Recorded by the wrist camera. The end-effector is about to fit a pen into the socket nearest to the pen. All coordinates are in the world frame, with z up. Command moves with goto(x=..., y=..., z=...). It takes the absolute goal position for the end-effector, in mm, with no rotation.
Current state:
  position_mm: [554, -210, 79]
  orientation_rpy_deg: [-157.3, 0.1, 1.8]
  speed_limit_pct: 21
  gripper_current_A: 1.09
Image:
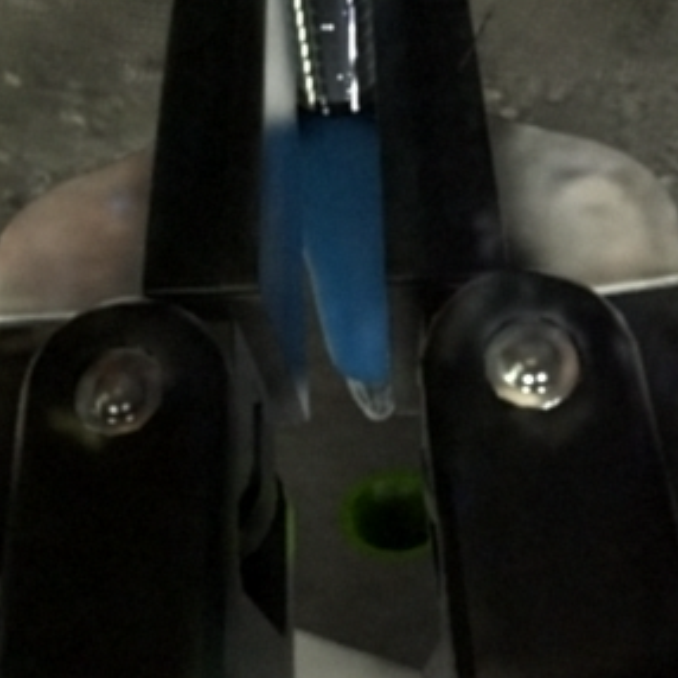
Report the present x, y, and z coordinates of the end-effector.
[554, -210, 79]
